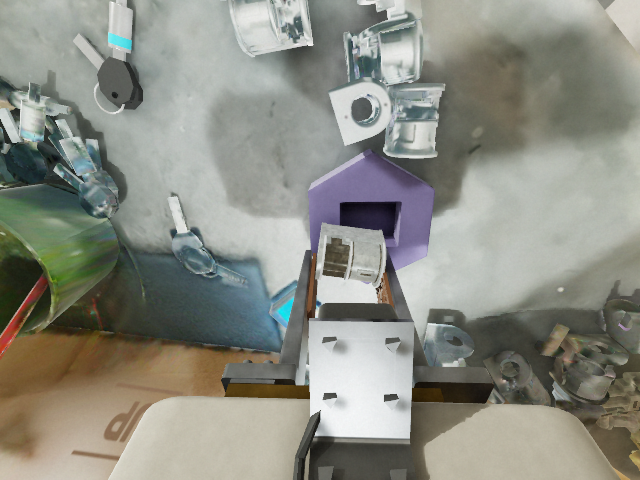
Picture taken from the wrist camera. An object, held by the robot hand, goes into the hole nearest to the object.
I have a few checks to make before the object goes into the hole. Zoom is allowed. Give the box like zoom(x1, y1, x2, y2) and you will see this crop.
zoom(290, 170, 450, 330)
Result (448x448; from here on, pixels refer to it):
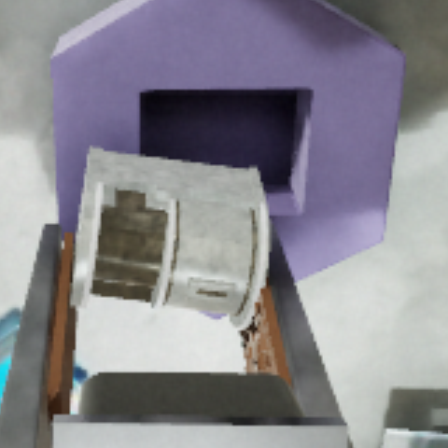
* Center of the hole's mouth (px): (222, 153)
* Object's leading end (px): (162, 211)
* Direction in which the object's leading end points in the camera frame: [0.05, -0.53, 0.85]
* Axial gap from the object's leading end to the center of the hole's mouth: 5.9 mm
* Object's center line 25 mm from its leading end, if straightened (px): (165, 262)
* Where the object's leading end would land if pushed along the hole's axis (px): (161, 200)
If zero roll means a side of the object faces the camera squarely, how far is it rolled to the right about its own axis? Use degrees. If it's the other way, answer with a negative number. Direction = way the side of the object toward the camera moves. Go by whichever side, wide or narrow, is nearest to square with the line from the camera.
13
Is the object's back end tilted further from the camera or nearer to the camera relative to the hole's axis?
Further
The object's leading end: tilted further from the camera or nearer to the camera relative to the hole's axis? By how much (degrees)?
Nearer, 9°
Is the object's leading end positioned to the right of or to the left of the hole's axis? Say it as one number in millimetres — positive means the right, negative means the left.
-15.2
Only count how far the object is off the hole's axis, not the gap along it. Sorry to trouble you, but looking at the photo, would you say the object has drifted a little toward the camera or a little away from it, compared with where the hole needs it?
away
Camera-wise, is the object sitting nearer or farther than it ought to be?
farther
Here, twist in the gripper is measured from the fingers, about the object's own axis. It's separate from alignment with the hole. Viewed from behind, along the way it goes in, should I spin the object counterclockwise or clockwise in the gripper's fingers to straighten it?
counterclockwise
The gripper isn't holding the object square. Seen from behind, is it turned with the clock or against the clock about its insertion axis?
It's turned with the clock.
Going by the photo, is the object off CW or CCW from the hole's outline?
It's off 9° CW.
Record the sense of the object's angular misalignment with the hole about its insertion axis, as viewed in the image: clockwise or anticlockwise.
clockwise
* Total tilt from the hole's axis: 9°
